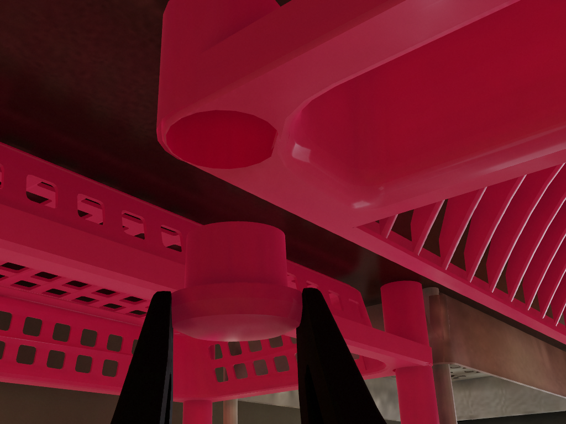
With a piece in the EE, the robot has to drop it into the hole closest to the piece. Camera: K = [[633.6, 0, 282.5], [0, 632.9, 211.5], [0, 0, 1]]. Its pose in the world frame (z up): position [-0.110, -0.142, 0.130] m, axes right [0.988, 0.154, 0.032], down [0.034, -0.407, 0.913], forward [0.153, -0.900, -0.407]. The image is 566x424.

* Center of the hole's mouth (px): (223, 141)
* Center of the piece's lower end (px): (236, 237)
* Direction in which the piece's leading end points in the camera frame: [-0.03, -0.94, 0.35]
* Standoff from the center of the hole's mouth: 15.1 mm
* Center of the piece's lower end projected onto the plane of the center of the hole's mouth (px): (236, 177)
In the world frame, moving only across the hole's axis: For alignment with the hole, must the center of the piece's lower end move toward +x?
No
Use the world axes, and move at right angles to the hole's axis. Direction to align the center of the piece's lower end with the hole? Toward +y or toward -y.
+y
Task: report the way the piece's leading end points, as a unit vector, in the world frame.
[-0.01, 0.06, -1.00]
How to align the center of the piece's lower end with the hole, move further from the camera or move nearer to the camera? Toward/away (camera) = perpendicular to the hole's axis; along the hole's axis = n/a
Nearer
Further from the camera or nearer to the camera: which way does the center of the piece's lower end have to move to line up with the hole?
Nearer
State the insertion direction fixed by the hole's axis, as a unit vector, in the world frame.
[0.00, 0.00, -1.00]
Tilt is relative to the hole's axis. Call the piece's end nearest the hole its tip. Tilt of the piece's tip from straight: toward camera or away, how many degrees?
Toward, 4°
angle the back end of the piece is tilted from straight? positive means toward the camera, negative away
-4°
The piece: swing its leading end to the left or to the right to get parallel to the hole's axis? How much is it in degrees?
0 degrees
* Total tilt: 4 degrees
